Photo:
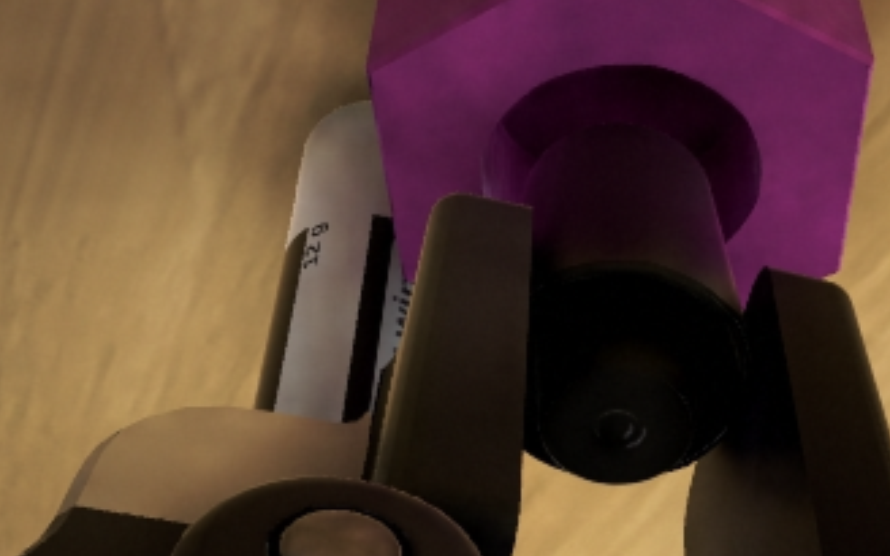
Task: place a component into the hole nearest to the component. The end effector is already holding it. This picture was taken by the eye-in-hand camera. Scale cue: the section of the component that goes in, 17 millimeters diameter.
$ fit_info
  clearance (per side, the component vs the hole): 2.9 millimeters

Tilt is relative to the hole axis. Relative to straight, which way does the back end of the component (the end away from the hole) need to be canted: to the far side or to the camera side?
Far side
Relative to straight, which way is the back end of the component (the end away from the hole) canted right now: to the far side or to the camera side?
Camera side
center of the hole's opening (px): (621, 180)
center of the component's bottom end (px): (617, 205)
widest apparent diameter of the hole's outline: 281 px
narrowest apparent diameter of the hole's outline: 215 px
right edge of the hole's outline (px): (762, 176)
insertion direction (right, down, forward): [-0.03, -0.74, 0.67]
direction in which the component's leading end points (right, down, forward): [-0.01, -0.61, 0.80]
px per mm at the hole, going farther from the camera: 9.4
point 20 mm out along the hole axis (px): (627, 363)
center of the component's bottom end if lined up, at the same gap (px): (622, 206)
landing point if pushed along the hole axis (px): (616, 179)
